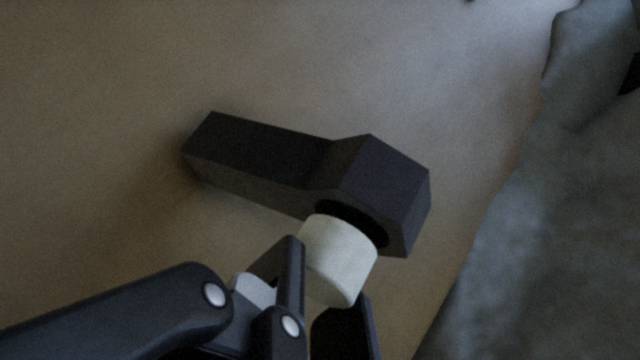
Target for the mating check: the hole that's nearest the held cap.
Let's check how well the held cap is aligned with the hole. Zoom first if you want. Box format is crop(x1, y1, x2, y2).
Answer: crop(280, 160, 450, 330)
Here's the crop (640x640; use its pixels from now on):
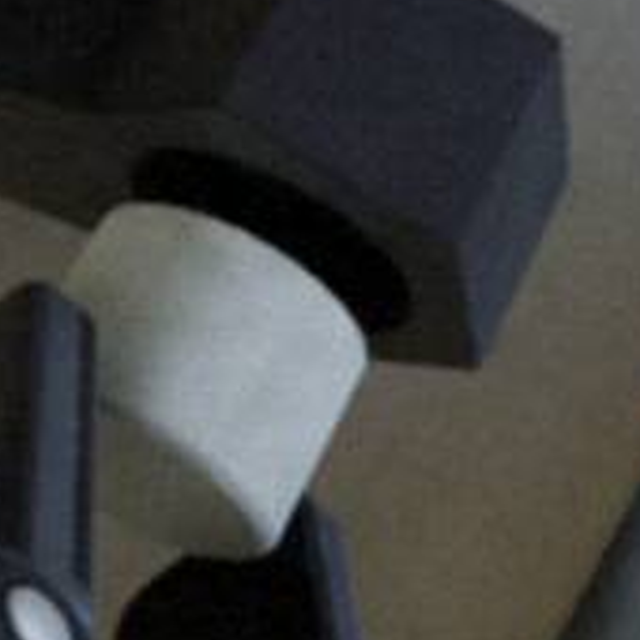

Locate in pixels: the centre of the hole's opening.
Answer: [267, 244]

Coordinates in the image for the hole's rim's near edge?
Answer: [298, 187]

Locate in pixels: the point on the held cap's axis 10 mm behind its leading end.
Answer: [176, 393]

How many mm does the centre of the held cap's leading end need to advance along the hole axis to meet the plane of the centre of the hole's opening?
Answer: 9.7 mm

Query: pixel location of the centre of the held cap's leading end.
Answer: [229, 298]

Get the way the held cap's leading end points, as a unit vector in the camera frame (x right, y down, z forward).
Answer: [0.47, -0.73, 0.49]

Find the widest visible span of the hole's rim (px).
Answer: 316

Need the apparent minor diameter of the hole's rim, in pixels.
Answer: 119

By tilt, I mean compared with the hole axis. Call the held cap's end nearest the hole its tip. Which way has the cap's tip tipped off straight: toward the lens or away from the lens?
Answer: Away from the lens, by 4°.

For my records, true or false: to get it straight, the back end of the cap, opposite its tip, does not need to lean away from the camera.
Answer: False

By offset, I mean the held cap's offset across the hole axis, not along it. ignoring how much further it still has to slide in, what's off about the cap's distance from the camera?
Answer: it's too close

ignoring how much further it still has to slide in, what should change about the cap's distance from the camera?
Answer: make it farther

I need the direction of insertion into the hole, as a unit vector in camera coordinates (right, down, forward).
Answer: [0.48, -0.77, 0.42]

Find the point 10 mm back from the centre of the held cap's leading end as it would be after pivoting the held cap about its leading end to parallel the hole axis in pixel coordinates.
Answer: [175, 396]

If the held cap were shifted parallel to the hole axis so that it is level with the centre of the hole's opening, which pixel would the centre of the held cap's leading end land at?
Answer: [278, 209]
